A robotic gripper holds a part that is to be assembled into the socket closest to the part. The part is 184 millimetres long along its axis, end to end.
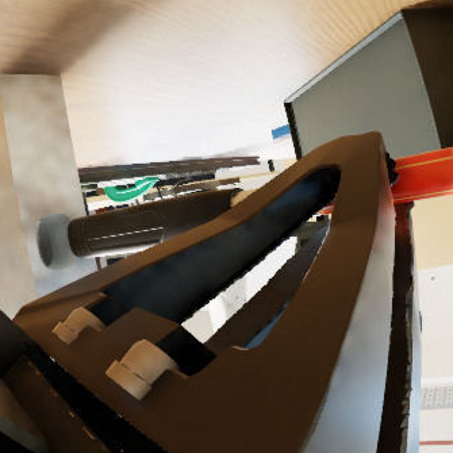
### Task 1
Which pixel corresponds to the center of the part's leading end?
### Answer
(77, 238)
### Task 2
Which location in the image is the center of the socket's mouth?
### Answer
(57, 241)
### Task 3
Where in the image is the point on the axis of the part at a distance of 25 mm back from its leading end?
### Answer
(114, 232)
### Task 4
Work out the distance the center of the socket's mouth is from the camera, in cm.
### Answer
17.7 cm
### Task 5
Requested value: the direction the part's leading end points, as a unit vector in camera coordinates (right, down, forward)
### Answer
[-0.69, 0.14, 0.71]
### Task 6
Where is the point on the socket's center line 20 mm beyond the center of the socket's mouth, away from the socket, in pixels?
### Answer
(84, 236)
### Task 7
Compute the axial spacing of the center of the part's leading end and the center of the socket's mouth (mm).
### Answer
0.1
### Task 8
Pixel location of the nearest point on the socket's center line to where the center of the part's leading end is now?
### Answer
(57, 241)
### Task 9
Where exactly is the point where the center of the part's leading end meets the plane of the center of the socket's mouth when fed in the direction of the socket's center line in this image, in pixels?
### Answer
(76, 238)
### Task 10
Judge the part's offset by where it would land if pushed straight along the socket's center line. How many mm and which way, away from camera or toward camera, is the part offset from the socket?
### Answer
9.0 mm away from the camera.
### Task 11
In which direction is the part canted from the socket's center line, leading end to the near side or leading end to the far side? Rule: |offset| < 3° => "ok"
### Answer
ok
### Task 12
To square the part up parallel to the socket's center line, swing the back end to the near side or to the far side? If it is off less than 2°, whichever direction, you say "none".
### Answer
none
